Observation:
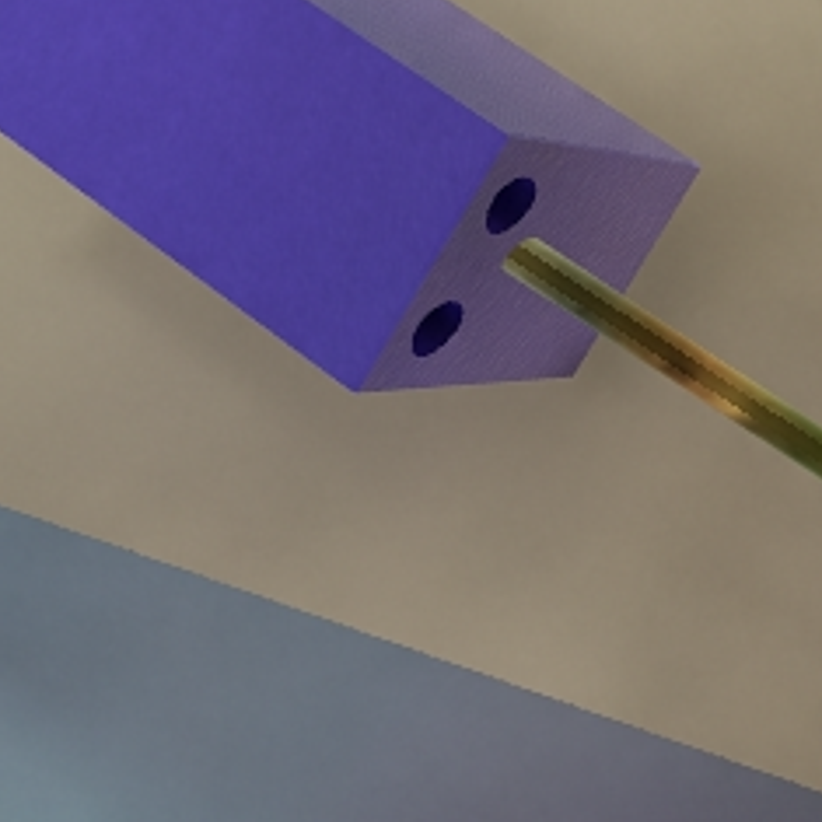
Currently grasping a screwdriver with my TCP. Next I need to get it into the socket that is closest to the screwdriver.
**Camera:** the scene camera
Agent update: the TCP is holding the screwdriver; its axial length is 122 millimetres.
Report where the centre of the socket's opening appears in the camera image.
[511, 205]

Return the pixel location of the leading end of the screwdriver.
[516, 251]

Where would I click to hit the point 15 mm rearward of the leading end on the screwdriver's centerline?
[671, 355]

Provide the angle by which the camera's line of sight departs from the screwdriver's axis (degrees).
78

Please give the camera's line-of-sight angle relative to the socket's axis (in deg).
70

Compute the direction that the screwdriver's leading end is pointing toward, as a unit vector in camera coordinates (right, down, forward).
[-0.80, -0.55, 0.24]

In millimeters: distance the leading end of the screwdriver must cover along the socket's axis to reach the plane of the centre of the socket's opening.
3.3 mm

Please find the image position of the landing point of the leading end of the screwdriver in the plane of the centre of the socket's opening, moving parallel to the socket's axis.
[484, 229]

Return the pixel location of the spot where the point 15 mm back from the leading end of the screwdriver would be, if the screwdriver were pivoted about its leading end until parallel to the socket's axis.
[666, 355]

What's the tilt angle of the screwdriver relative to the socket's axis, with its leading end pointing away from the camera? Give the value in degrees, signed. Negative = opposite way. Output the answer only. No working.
-7

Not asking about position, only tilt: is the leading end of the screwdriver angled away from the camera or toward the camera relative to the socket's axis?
Toward

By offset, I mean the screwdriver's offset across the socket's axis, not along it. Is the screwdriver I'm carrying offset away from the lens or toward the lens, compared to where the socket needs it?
It's offset toward the lens.

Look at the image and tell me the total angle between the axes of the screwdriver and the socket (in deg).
7

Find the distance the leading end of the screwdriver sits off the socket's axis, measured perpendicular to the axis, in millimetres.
3.4
